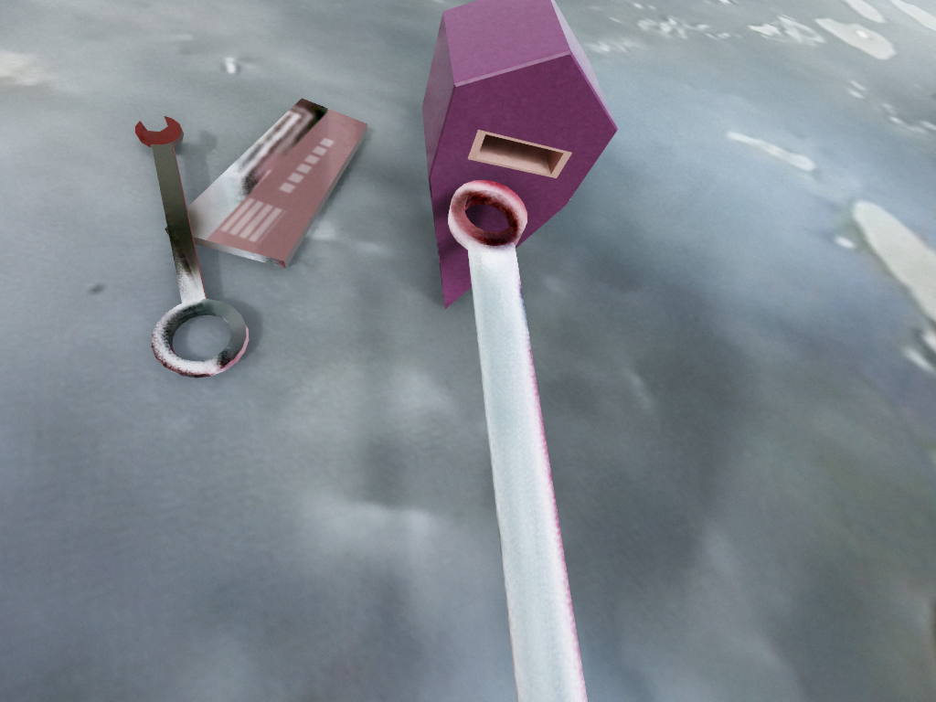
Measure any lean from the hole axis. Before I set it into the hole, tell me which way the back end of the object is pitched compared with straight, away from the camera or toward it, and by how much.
Away from the camera by 5.1°

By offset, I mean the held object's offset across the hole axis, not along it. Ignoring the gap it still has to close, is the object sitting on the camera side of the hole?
No

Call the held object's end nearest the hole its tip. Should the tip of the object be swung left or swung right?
It should be swung left.

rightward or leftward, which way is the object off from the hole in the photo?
leftward

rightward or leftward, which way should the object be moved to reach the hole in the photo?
rightward

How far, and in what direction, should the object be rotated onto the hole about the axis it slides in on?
7.9 degrees clockwise

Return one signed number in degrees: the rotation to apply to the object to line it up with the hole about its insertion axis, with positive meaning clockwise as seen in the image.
7.9
